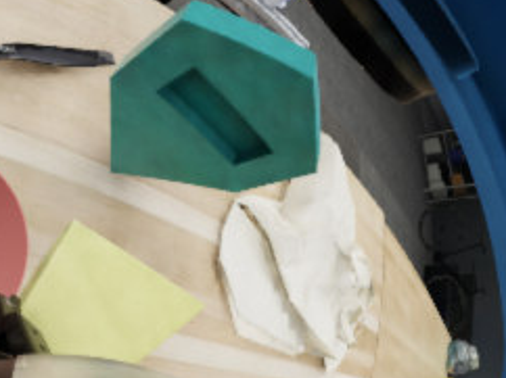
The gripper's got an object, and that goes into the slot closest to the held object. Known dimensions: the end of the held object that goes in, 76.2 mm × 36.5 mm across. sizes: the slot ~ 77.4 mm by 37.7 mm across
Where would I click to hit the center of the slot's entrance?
(216, 120)

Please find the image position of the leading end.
(128, 271)

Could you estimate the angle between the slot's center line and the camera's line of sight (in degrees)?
45

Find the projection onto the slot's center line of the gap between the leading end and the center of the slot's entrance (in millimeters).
121.7

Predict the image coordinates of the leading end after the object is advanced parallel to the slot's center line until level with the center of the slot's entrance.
(200, 108)

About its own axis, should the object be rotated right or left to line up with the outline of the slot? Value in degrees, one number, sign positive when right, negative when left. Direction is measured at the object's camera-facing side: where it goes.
11

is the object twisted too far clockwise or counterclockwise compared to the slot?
counterclockwise

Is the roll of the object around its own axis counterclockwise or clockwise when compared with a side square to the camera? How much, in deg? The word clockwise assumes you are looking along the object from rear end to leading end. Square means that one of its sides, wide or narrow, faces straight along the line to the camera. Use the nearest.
18° clockwise

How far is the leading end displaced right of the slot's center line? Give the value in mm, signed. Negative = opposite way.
-12.3

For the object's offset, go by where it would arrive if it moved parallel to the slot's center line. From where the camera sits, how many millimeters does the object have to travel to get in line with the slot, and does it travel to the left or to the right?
12.3 mm, to the right

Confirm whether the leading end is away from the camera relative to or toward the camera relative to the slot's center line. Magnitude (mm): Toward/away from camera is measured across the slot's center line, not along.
4.8 mm toward

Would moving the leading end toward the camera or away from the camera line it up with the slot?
away

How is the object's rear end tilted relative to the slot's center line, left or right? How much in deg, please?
0°

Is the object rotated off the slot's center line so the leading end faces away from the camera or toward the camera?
away

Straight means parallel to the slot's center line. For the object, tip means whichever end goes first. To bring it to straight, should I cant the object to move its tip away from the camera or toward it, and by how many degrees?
Tip toward the camera, 3°
